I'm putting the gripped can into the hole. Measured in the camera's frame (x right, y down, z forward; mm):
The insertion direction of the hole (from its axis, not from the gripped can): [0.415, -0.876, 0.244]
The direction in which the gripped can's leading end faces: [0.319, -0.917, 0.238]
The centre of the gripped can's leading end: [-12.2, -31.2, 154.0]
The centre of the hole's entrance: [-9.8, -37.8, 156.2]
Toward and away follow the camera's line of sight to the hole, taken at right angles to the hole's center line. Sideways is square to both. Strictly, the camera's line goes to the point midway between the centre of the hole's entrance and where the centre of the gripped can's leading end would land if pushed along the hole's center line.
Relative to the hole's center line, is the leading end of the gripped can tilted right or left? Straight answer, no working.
Left
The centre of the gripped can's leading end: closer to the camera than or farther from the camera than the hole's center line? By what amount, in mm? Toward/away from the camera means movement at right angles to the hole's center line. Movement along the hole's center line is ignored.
0 mm
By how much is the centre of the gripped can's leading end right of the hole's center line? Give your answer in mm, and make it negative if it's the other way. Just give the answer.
1
